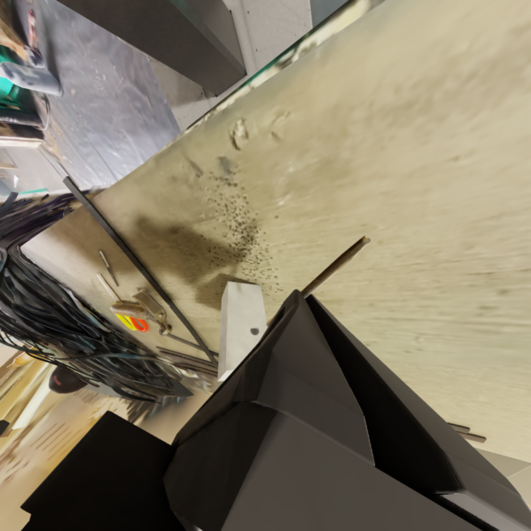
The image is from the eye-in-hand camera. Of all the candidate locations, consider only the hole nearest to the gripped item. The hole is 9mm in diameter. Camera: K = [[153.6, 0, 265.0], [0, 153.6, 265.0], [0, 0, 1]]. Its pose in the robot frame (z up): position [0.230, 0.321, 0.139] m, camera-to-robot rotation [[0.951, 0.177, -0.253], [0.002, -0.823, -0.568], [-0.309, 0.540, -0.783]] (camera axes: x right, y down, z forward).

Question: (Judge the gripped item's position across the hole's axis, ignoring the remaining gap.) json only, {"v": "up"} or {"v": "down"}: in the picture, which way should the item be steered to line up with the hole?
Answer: {"v": "up"}
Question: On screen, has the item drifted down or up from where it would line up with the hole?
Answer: Down
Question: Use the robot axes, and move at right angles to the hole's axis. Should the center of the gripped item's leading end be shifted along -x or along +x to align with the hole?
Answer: -x
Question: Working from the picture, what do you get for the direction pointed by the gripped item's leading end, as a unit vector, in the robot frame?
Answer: [-0.45, -0.89, -0.04]
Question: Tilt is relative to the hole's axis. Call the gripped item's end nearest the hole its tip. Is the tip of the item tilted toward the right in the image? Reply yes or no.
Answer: no
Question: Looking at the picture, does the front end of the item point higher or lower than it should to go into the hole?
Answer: higher
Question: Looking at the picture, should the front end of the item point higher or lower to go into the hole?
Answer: lower
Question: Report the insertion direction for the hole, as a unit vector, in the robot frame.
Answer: [-0.40, -0.92, 0.00]
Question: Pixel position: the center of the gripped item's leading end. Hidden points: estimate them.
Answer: x=268, y=325
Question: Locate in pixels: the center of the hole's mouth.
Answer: x=254, y=330
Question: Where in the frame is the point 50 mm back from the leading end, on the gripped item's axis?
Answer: x=304, y=293
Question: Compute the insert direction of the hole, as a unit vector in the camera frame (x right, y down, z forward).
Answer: [-0.38, 0.69, 0.62]
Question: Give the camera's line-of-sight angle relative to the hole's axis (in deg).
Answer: 30°
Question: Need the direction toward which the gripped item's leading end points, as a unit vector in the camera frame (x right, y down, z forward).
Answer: [-0.42, 0.63, 0.65]
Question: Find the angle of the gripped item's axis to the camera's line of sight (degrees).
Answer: 34°
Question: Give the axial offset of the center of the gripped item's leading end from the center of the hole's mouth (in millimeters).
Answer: 31.5 mm
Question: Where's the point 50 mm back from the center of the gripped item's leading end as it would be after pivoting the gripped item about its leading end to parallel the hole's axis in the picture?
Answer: x=300, y=289
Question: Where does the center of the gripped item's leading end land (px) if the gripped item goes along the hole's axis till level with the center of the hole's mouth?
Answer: x=255, y=339
